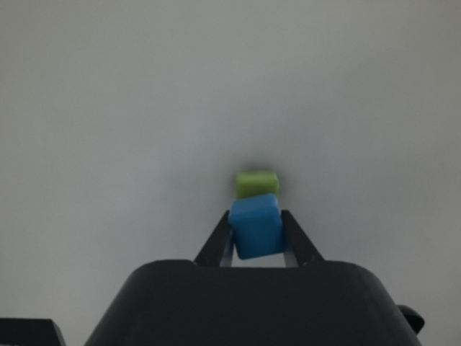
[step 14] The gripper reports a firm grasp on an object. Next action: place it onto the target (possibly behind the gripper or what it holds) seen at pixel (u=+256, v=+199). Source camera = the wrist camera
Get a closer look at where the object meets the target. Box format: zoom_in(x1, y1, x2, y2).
zoom_in(200, 160, 300, 260)
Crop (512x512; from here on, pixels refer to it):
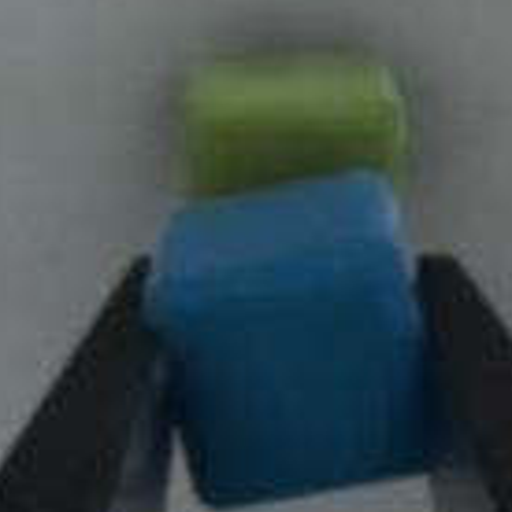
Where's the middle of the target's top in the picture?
(291, 203)
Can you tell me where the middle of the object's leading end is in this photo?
(293, 285)
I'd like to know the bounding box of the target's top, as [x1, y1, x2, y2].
[186, 103, 401, 301]
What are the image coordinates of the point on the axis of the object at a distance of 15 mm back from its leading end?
(295, 340)
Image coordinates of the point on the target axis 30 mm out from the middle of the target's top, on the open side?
(296, 300)
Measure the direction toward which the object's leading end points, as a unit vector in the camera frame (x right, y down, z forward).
[0.08, -0.24, 0.97]
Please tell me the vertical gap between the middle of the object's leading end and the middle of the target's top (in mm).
11
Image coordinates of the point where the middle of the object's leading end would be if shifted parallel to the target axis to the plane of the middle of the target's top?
(291, 252)
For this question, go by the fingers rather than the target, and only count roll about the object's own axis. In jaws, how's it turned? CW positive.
-11.9°
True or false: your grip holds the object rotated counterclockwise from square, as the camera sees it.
True
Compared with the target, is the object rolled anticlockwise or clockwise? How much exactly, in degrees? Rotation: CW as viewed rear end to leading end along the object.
14.4° anticlockwise
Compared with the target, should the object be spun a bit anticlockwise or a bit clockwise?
clockwise
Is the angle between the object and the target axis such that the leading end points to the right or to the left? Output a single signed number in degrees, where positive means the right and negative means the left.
0.4
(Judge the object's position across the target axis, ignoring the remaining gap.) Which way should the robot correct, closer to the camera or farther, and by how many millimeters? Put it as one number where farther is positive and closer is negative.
-6 mm
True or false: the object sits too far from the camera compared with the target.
True
